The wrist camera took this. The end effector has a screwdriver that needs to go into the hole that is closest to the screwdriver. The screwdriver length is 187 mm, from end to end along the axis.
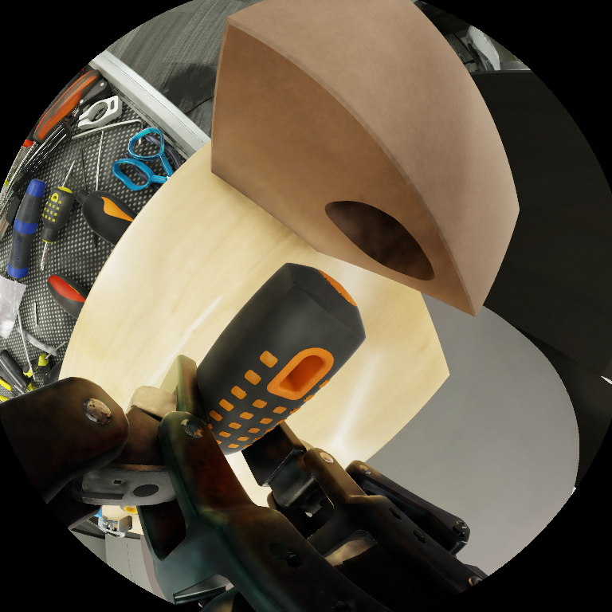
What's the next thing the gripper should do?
Swing the screwdriver's rear end 8 degrees right and 8 degrees to the near side, pivoting on its leading end. Shift the screwdriver 2.0 mm right and 3.6 mm to the far side. Then guide it straight in.
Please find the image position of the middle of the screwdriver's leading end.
(340, 283)
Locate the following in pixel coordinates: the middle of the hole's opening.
(378, 242)
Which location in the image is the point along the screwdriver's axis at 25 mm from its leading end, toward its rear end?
(280, 348)
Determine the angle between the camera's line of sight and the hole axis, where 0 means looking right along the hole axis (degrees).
71
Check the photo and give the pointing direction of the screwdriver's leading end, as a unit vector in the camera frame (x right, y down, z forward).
[0.66, -0.72, -0.22]
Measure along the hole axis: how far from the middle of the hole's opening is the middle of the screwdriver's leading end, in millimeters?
16.7 mm
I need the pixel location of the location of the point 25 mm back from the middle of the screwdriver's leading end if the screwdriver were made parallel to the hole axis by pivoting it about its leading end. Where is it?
(286, 358)
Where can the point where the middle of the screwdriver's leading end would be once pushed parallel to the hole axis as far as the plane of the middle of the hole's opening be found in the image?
(374, 234)
